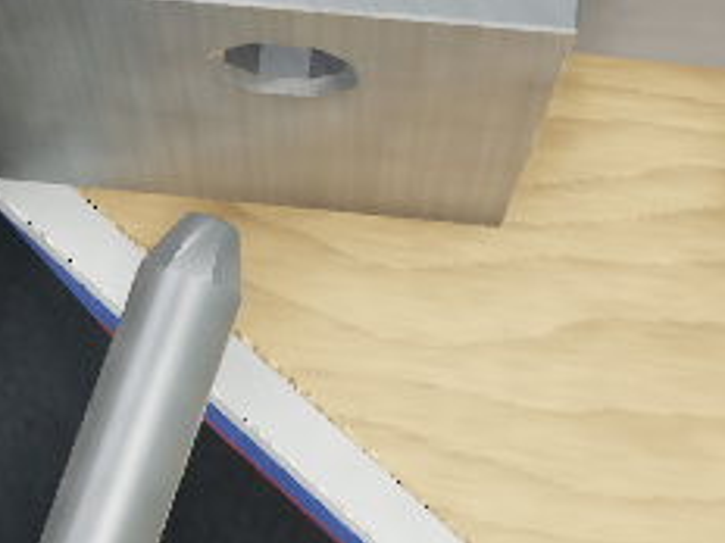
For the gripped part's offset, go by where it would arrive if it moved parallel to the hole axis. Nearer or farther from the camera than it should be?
farther
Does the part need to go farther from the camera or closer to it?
Closer to the camera, by 3.3 mm.
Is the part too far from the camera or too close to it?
Too far from the camera, by 3.3 mm.
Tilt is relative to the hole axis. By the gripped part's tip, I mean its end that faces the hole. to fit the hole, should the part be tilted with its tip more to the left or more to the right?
left
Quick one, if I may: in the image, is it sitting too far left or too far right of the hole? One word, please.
left
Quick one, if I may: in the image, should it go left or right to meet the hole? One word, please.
right
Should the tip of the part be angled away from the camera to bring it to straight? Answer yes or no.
yes
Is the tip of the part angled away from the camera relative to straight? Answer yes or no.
no
